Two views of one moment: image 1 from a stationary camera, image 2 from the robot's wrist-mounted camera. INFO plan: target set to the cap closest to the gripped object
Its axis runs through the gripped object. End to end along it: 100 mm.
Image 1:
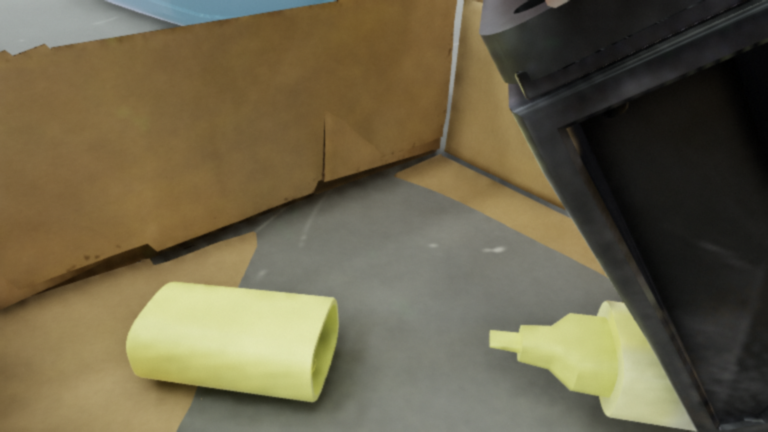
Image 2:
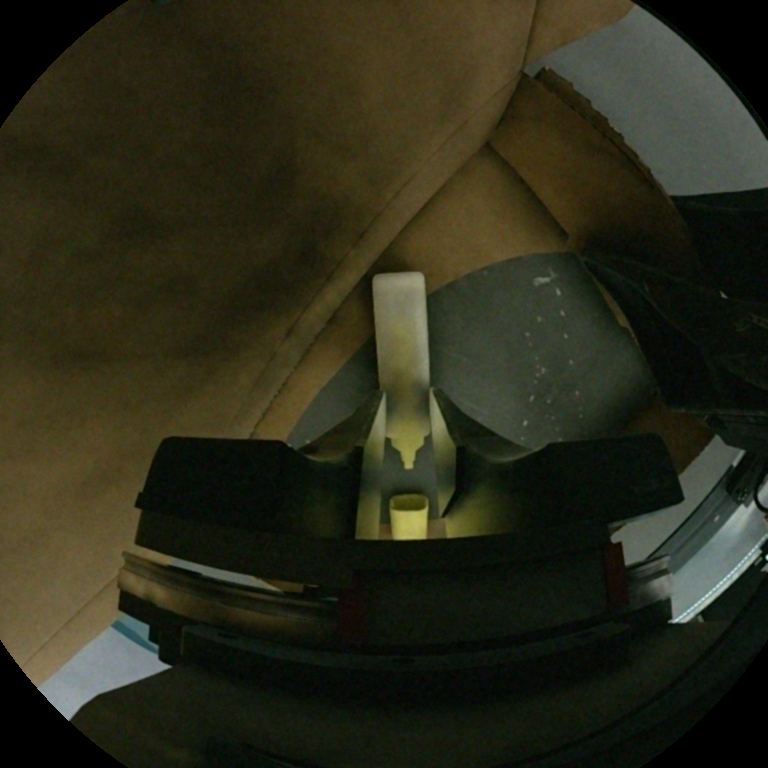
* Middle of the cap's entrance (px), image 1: x=325, y=347
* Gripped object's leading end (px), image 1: x=489, y=338
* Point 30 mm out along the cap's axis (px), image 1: x=461, y=364
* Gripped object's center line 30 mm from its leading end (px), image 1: x=642, y=361
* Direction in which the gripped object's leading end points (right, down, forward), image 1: [-0.99, -0.13, 0.10]
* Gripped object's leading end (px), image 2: x=408, y=467
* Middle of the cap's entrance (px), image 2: x=408, y=502
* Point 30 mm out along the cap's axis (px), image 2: x=407, y=465
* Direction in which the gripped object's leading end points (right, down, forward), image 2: [0.07, 0.94, 0.33]
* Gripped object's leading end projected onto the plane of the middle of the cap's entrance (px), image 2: x=409, y=512
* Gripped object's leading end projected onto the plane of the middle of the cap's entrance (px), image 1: x=322, y=319
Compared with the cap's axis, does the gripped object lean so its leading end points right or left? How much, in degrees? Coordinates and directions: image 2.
Right, 1°
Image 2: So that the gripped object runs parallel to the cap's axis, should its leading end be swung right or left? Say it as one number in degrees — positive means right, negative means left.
-1
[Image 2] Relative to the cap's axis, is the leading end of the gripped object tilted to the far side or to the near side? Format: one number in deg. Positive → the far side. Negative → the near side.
-3
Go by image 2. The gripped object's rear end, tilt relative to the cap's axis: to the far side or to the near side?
Far side
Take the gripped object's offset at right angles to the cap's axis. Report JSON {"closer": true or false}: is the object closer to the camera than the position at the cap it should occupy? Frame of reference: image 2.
{"closer": true}
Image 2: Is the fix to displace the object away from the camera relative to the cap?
Yes
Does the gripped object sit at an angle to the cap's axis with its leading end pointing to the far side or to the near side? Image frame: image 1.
Near side
